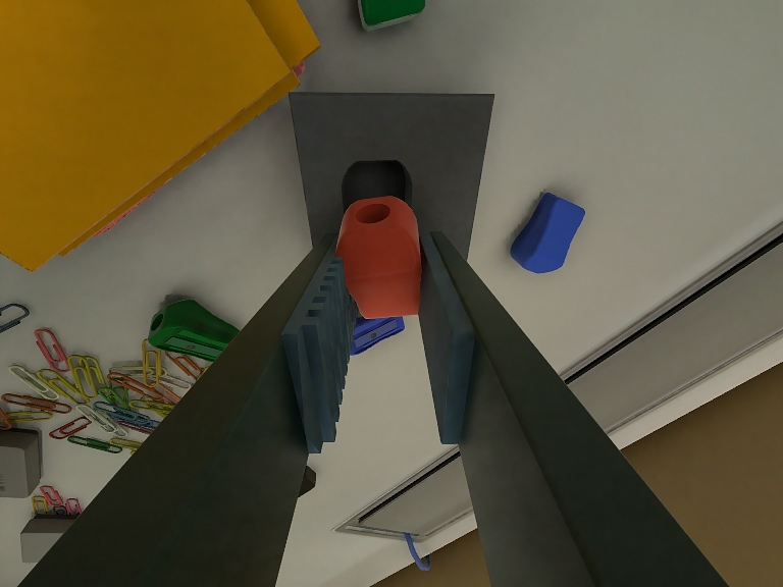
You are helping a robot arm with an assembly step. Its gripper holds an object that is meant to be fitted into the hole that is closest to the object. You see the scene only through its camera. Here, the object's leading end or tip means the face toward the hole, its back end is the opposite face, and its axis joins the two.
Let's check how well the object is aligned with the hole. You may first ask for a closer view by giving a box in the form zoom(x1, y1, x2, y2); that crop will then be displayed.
zoom(240, 90, 520, 370)
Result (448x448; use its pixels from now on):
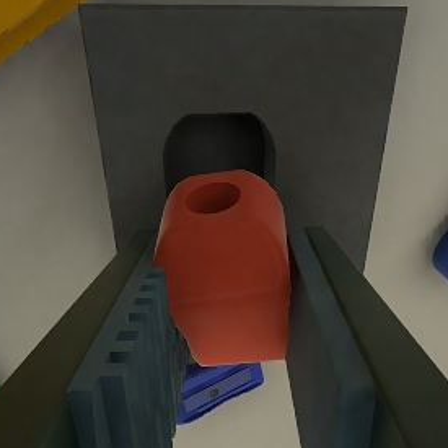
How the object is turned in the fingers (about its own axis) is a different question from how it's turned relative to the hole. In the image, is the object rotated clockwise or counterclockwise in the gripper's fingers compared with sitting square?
counterclockwise
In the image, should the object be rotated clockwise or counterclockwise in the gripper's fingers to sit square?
clockwise
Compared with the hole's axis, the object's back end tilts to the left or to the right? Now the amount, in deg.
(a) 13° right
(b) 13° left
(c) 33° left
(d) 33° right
b
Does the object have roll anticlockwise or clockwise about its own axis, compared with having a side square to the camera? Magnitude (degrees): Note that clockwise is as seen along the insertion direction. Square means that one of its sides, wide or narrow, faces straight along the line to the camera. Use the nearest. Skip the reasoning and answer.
anticlockwise, 11°
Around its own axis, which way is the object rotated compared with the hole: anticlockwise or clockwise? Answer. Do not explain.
anticlockwise
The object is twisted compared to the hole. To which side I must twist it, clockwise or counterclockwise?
Clockwise
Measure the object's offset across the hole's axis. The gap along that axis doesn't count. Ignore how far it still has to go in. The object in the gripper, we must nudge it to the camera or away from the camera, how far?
To the camera, 2.9 mm.
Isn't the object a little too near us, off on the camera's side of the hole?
No
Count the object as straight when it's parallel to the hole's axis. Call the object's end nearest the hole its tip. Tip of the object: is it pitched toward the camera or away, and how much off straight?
Toward, 11°
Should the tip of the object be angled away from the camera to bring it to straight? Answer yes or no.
yes
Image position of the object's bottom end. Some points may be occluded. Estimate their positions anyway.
(233, 261)
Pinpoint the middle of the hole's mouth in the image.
(221, 211)
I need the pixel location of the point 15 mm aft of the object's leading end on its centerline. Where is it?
(231, 323)
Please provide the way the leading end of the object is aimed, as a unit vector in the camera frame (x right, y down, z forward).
[0.01, -0.74, 0.68]
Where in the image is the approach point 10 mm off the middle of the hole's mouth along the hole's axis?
(227, 230)
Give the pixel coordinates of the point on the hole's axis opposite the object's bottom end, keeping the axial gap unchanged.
(232, 245)
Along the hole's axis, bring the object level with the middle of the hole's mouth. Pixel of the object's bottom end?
(222, 225)
